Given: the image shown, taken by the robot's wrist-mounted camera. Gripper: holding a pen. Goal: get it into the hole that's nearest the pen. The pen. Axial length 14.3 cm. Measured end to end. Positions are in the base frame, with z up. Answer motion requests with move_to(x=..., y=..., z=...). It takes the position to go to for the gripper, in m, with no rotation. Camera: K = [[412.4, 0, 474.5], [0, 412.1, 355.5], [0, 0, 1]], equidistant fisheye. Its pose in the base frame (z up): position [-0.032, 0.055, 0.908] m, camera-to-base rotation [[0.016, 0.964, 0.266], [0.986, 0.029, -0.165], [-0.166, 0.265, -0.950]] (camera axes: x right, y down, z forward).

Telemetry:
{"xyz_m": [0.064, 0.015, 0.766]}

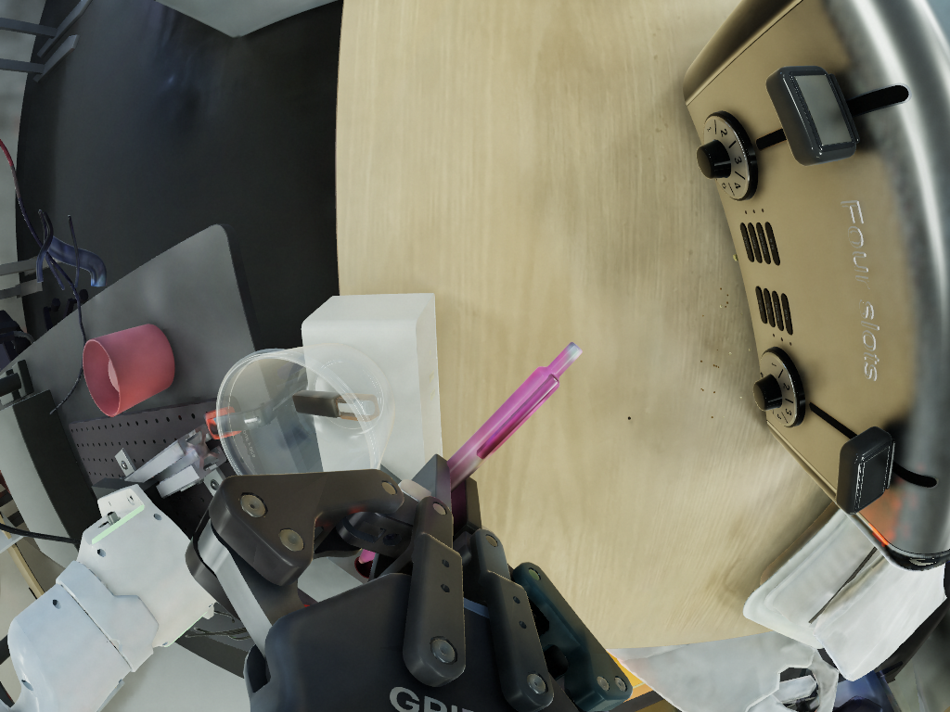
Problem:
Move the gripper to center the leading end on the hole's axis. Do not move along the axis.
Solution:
move_to(x=0.067, y=0.019, z=0.764)
